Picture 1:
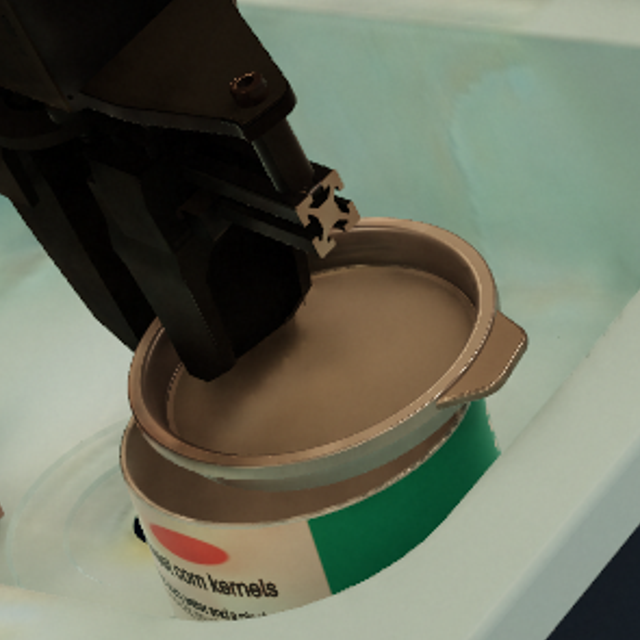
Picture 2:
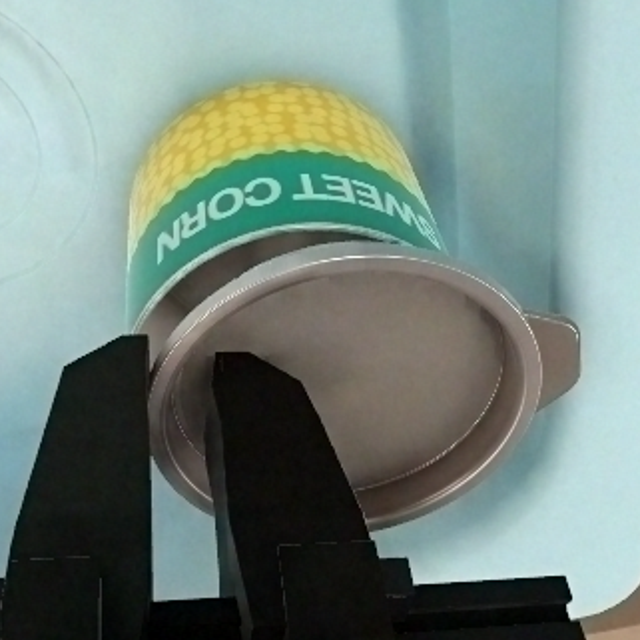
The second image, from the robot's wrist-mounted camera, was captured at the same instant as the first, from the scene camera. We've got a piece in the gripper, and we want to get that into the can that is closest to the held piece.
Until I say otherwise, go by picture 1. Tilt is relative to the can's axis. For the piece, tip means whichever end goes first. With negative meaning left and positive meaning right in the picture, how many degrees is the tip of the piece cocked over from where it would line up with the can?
3°

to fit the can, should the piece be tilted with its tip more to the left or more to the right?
left

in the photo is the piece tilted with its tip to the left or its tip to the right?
right

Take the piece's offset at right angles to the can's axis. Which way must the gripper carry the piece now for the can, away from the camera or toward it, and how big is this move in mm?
Away from the camera, 1 mm.

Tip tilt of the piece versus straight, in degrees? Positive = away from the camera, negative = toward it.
+3°

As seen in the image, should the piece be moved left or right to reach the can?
Left
